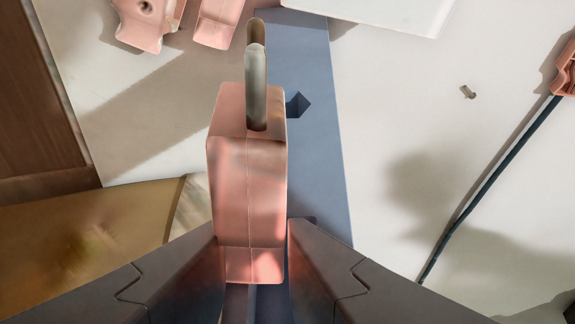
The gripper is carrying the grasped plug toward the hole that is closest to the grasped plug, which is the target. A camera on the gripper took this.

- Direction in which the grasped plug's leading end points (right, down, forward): [-0.03, 0.86, 0.51]

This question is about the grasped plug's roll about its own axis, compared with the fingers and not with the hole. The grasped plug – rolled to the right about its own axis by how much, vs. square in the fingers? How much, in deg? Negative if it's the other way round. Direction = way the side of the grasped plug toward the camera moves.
0

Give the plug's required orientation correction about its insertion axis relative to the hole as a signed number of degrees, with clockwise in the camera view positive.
2°

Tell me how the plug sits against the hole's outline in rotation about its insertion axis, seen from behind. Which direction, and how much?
Counterclockwise, 2 degrees
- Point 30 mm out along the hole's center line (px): x=282, y=197
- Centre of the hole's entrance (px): x=285, y=268

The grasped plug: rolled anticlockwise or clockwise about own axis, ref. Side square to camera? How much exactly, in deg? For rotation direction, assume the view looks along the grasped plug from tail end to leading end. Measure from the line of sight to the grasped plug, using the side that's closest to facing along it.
Clockwise, 2 degrees
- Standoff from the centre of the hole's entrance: 0.35 cm

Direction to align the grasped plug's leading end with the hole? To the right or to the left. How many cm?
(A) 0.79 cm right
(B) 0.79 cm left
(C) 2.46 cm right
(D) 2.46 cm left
A

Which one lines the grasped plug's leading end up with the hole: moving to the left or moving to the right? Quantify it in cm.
Right, 0.79 cm
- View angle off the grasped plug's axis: 47 degrees
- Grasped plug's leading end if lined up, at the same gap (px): x=284, y=261
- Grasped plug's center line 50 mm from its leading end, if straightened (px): x=236, y=111

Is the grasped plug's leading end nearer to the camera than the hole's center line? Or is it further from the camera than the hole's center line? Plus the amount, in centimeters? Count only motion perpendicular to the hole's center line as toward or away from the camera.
Further, 0.22 cm

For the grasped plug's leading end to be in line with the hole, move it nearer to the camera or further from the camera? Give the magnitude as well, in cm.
Nearer, 0.22 cm
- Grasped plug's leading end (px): x=254, y=257
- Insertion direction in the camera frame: [0.02, 0.70, 0.72]

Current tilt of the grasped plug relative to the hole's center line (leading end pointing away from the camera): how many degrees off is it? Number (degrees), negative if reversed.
-15

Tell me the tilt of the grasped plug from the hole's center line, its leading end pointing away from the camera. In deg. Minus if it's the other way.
-15
